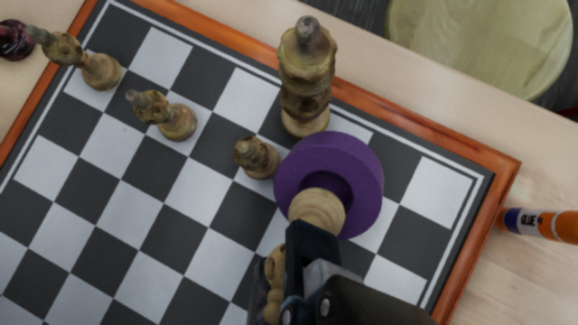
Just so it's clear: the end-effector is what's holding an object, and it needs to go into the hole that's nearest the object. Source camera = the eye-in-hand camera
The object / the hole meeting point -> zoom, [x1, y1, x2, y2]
[170, 55, 440, 325]
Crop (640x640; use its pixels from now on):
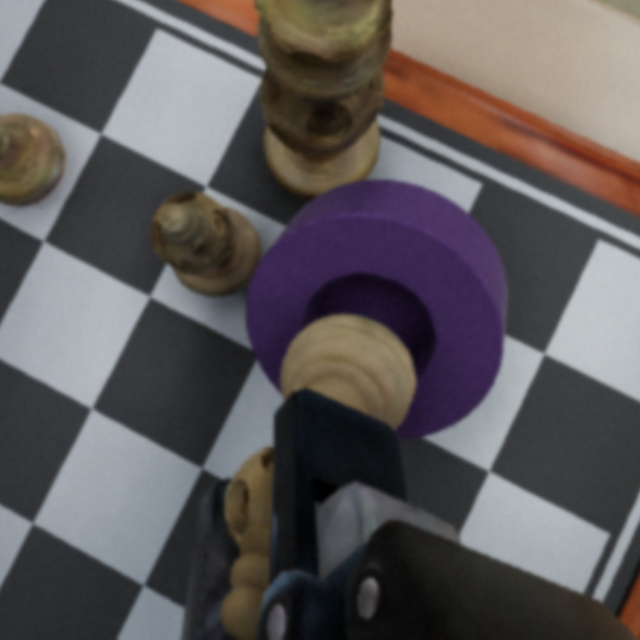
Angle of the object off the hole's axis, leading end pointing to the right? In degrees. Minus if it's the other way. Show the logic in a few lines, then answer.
Leading end at (351, 369)
50 mm back along its center line: (279, 538)
If it were straight, that would be at (283, 538)
The difference has a component of 4.3 px to the left
At about 6.26 px/mm, that's 4.3 / 6.26 = 0.7 mm
Its rear end leans asin(0.7 / 50) = 1° that way, so its leading end points to the right
=> 1
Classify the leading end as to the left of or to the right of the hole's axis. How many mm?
Left, 0.5 mm
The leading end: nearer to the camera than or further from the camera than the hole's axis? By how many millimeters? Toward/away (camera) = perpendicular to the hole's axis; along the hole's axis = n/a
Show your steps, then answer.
Leading end at (351, 369), hole at (367, 335)
Gap along the axis ≈ 10.0 mm
Pushed straight in, it lands at (361, 345)
Its miss has a component of 11.6 px further from the camera
Scale that way ≈ 3.64 px/mm
Offset = 11.6 / 3.64 = 3.2 mm
=> Further, 3.2 mm
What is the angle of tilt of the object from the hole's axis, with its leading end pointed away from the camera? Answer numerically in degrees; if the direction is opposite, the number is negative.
0
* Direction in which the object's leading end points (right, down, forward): [0.31, -0.42, 0.85]
